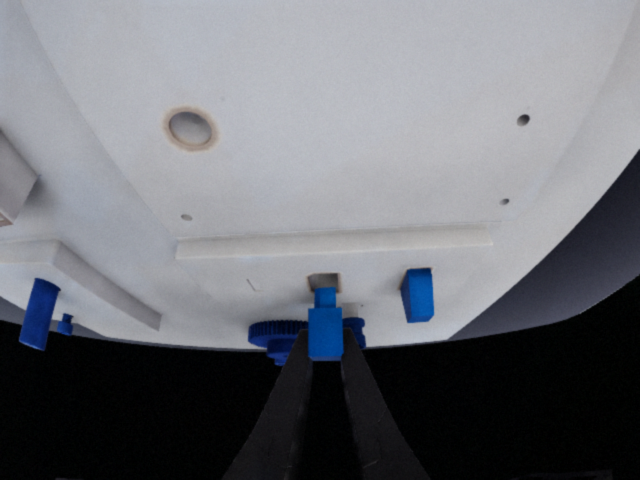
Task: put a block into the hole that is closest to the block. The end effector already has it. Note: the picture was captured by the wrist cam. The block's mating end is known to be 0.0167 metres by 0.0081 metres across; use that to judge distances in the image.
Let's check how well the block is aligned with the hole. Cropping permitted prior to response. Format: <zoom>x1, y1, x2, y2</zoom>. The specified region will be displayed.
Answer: <zoom>240, 220, 390, 370</zoom>
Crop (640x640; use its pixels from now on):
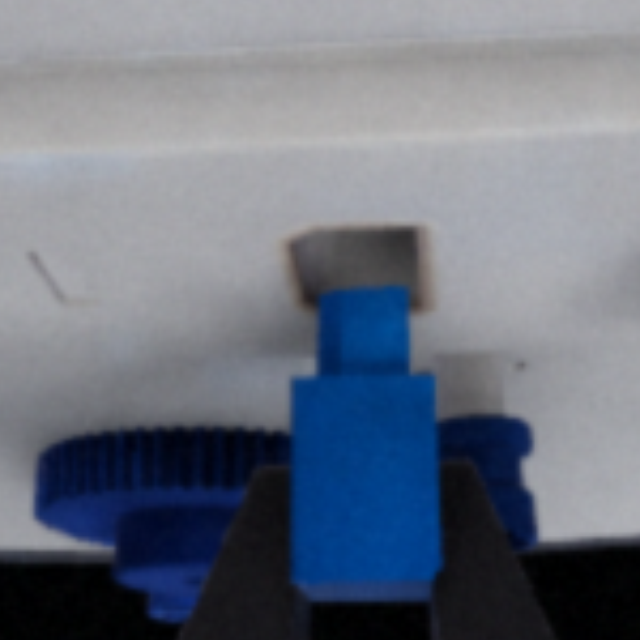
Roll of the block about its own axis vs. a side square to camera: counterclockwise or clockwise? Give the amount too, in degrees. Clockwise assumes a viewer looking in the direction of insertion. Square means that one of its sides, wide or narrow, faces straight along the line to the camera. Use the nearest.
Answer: clockwise, 1°
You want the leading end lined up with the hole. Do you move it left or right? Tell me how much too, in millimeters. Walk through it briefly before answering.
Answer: Leading end at x=362, y=314, hole at x=358, y=274
Gap along the axis ≈ 4.0 mm
Pushed straight in, it lands at x=361, y=275
Its miss has a component of 3.1 px right
Scale that way ≈ 10.63 px/mm
Offset = 3.1 / 10.63 = 0.3 mm
=> left, 0.3 mm
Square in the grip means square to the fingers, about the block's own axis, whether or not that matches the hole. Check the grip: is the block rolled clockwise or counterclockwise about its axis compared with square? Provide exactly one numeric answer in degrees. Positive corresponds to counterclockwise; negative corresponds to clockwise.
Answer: -3
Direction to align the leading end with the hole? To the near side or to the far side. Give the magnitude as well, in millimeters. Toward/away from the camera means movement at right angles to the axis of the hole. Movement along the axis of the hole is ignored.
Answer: near side, 0.4 mm
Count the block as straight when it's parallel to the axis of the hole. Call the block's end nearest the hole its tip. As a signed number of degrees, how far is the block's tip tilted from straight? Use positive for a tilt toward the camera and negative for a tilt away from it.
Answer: +4°
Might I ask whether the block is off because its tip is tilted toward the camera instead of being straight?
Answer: Yes
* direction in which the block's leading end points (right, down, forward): [-0.01, -0.89, 0.45]
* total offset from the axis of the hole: 0.5 mm
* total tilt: 4°
